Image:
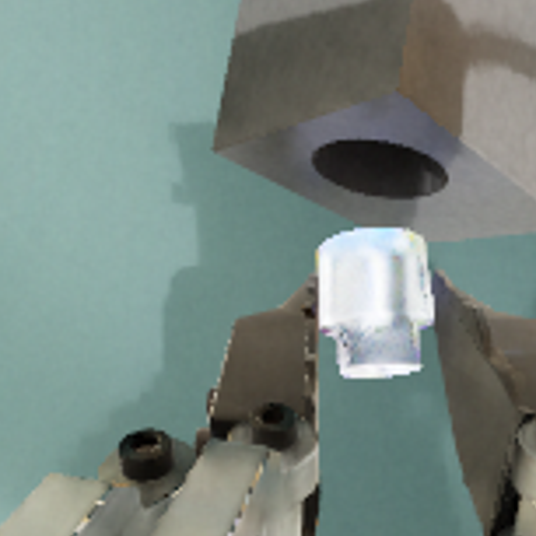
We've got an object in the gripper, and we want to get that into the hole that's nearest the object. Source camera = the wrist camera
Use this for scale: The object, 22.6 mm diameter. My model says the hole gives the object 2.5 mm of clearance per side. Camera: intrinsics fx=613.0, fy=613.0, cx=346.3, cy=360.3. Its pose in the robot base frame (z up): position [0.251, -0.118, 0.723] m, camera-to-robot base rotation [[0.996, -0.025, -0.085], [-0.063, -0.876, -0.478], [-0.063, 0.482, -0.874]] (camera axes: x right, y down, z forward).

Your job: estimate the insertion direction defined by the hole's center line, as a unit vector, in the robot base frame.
[0.18, 0.81, -0.56]
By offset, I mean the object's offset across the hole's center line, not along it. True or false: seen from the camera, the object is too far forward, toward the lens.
False
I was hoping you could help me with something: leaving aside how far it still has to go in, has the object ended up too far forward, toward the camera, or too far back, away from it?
back
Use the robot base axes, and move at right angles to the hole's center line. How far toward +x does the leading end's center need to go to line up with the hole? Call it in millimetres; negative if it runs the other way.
-0.3
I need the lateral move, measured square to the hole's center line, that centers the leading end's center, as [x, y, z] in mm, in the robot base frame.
[-0.3, 1.9, 2.6]
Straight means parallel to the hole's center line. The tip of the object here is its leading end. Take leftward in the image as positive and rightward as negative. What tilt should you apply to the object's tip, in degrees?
-13°
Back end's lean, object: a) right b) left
a
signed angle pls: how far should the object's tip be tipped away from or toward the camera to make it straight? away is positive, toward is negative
-6°
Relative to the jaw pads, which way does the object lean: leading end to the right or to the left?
Left
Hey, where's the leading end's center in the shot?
x=370, y=244
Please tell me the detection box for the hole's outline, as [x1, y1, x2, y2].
[311, 139, 448, 198]
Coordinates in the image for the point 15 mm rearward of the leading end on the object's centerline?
x=376, y=315
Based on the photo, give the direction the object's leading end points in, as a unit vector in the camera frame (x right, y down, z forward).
[-0.07, -0.98, 0.19]
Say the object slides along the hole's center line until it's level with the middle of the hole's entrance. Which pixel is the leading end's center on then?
x=381, y=178
